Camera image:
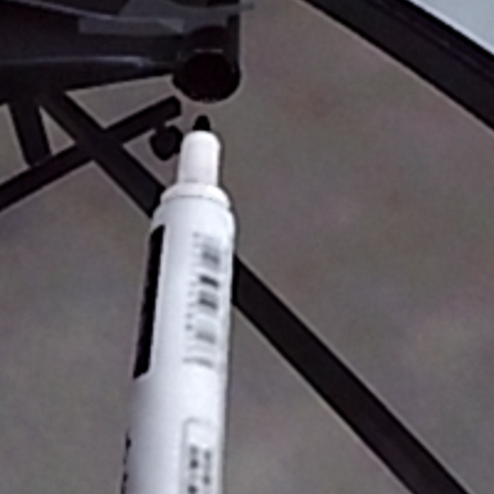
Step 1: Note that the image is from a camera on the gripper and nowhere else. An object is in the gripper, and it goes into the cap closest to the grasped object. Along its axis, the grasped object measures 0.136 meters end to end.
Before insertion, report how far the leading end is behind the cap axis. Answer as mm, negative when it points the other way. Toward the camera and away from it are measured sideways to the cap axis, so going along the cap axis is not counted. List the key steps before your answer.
Leading end at (203, 116), cap at (207, 76)
Gap along the axis ≈ 10.3 mm
Pushed straight in, it lands at (206, 88)
Its miss has a component of 12.3 px away from the viewer
Scale that way ≈ 3.81 px/mm
Offset = 12.3 / 3.81 = 3.2 mm
=> +3.2

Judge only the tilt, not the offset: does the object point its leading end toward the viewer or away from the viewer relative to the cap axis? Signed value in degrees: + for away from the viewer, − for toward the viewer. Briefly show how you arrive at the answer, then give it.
Leading end at (203, 116)
50 mm back along its center line: (183, 332)
If it were straight, that would be at (181, 304)
The difference has a component of 31.7 px away from the viewer
At about 3.76 px/mm, that's 31.7 / 3.76 = 8.4 mm
Its rear end leans asin(8.4 / 50) = 10° that way, so its leading end points toward the viewer
=> -10
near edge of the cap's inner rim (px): (210, 53)
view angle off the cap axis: 33°
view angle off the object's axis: 46°
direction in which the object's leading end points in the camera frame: [0.04, -0.92, 0.39]
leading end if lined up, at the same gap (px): (203, 103)
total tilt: 10°
